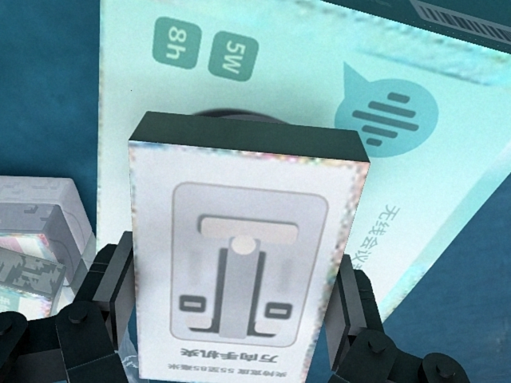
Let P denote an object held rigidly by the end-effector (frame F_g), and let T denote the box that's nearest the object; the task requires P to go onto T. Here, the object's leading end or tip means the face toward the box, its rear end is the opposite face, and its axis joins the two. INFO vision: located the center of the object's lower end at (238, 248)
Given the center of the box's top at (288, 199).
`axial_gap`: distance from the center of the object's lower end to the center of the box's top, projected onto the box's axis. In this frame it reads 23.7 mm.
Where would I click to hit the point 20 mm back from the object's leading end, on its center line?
(234, 284)

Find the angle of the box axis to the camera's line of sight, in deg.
44°

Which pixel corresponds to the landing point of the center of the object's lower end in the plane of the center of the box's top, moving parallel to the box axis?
(241, 206)

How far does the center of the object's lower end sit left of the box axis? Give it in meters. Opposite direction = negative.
0.0203

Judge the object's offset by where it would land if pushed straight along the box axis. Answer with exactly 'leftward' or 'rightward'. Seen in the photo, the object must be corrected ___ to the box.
rightward

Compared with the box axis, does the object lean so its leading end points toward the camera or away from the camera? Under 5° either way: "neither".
Away

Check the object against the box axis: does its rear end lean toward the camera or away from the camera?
Toward

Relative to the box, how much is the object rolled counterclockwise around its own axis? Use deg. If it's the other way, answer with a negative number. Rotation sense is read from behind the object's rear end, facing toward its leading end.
8

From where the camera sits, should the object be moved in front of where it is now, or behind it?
in front
